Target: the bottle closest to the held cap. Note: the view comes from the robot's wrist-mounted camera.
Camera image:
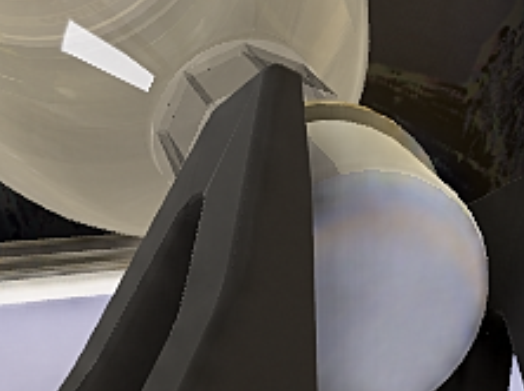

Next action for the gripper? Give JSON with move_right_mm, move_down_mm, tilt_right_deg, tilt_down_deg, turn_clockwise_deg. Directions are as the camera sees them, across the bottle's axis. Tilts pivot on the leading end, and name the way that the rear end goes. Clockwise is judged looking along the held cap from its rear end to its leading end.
{"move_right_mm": 3.6, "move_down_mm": 2.1, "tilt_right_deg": 3, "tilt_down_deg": 3, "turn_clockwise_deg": 0}
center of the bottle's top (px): (271, 162)
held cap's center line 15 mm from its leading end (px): (351, 288)
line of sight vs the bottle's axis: 29°
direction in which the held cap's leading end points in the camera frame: [-0.22, -0.21, 0.95]
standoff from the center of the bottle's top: 27 mm
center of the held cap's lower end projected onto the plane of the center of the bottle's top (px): (246, 151)
